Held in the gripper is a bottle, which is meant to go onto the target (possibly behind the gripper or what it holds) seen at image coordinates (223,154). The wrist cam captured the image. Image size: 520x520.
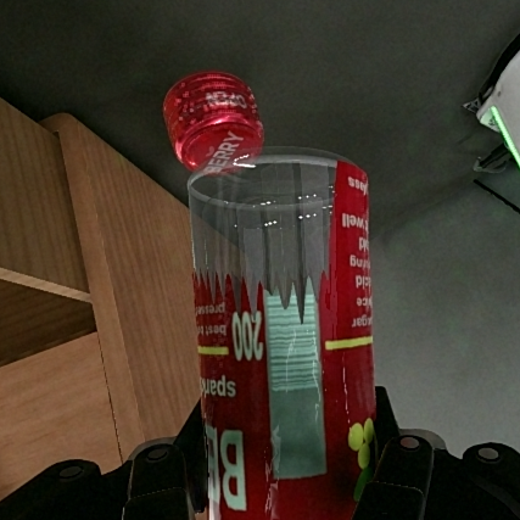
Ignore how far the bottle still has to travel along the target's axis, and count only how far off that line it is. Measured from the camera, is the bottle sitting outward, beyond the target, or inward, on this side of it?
Outward

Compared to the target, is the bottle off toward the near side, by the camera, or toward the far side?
Toward the far side, 1.7 mm.

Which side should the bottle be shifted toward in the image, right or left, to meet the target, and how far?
Left, 14.3 mm

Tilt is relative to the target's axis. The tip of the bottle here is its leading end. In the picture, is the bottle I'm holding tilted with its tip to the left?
No

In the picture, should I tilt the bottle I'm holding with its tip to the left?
Yes

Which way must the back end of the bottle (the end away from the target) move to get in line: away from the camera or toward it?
Toward it

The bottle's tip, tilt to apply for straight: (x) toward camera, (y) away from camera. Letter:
y

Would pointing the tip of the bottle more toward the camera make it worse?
Yes
